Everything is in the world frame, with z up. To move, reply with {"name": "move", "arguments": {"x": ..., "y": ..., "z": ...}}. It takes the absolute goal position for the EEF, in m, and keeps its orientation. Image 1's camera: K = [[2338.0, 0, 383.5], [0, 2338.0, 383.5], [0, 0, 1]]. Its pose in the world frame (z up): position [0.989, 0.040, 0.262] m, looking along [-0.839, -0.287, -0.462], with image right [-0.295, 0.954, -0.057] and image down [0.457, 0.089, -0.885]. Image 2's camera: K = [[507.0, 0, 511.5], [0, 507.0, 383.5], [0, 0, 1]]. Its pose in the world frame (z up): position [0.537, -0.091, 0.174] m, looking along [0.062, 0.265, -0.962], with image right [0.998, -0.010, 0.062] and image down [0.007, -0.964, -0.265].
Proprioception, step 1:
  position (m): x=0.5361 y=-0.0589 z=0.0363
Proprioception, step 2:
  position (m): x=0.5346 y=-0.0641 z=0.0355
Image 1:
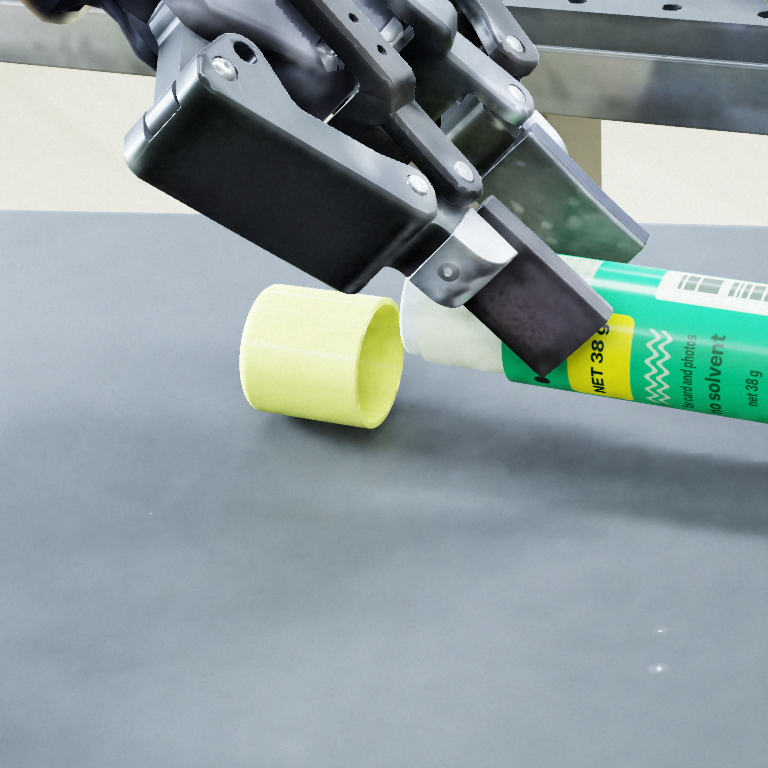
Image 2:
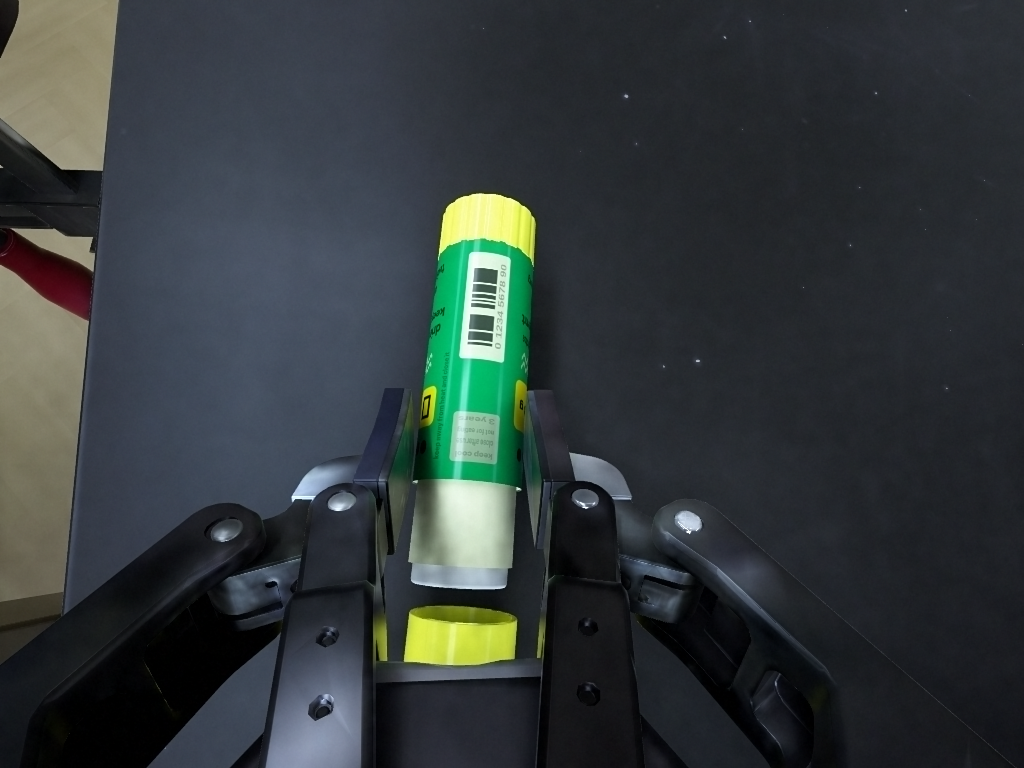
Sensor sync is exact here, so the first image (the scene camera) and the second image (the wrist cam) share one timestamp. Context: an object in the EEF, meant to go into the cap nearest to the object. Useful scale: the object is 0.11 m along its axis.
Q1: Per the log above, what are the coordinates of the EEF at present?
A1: x=0.5346 y=-0.0641 z=0.0355
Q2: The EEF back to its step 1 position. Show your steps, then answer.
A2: Now at x=0.5346 y=-0.0641 z=0.0355
Move by x=0.0015 y=0.0052 z=0.0008
x: 0.5346 + 0.0015 = 0.5361
y: -0.0641 + 0.0052 = -0.0589
z: 0.0355 + 0.0008 = 0.0363
=> {"name": "move", "arguments": {"x": 0.5361, "y": -0.0589, "z": 0.0363}}
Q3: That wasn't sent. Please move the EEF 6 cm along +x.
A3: {"name": "move", "arguments": {"x": 0.5946, "y": -0.0641, "z": 0.0355}}
